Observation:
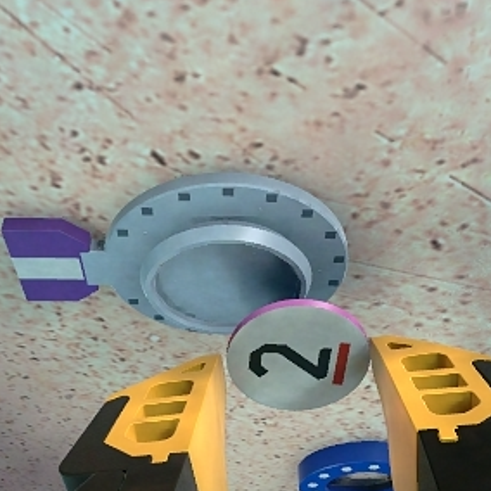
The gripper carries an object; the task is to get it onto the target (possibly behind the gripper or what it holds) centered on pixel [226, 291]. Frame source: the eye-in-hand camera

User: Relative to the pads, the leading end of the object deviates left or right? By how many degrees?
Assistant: Hard to tell from this view: somewhere between 26 degrees left and 6 degrees right. A closer look or another angle would help.

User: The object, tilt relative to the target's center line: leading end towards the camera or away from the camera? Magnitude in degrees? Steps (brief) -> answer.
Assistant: Leading end at [297, 353]
10 mm back along its center line: [299, 379]
If it were straight, that would be at [299, 385]
The difference has a component of 5.0 px towards the camera
At about 1.76 px/mm, that's 5.0 / 1.76 = 2.8 mm
Its tail end leans asin(2.8 / 10) = 16° that way, so its leading end points away from the camera
So: 16 degrees away

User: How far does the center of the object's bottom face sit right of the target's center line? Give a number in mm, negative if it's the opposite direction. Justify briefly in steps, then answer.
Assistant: Leading end at [297, 353], target at [226, 291]
Gap along the axis ≈ 16.5 mm
Pushed straight on, it lands at [294, 305]
Its miss has a component of 67.3 px right
Scale that way ≈ 3.41 px/mm
Offset = 67.3 / 3.41 = 19.7 mm
So: 19.7

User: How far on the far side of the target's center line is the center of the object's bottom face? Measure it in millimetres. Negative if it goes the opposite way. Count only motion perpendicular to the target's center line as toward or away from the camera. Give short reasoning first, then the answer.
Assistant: Leading end at [297, 353], target at [226, 291]
Gap along the axis ≈ 16.5 mm
Pushed straight on, it lands at [294, 305]
Its miss has a component of 16.3 px away from the camera
Scale that way ≈ 1.96 px/mm
Offset = 16.3 / 1.96 = 8.3 mm
So: 8.3
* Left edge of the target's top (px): [143, 294]
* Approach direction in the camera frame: [-0.01, -0.79, 0.62]
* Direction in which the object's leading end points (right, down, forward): [0.01, -0.58, 0.81]
